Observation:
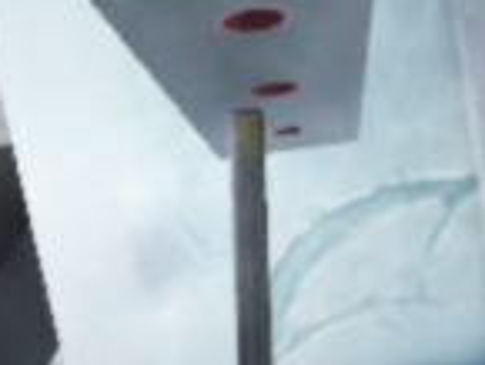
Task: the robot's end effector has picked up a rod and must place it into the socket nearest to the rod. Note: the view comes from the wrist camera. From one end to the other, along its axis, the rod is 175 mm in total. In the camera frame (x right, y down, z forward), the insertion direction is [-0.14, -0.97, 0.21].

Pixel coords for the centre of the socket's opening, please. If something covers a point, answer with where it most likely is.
(274, 89)
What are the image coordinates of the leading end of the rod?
(245, 109)
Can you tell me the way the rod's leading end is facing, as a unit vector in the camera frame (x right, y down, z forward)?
[-0.03, -1.00, -0.03]
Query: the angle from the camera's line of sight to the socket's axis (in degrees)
75
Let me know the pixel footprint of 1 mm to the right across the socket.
5.9
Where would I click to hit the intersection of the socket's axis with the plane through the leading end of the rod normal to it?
(276, 105)
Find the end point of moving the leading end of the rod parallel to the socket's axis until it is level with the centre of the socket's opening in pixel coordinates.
(243, 92)
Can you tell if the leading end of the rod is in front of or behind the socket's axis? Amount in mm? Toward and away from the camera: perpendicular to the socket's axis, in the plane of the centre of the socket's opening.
0.6 mm in front
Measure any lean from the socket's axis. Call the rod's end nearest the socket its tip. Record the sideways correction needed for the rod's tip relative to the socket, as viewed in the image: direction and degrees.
Left, 5°
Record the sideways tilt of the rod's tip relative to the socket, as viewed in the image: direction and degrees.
Right, 5°
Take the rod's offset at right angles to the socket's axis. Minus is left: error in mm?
-5.2 mm
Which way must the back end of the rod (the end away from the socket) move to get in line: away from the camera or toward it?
Toward it
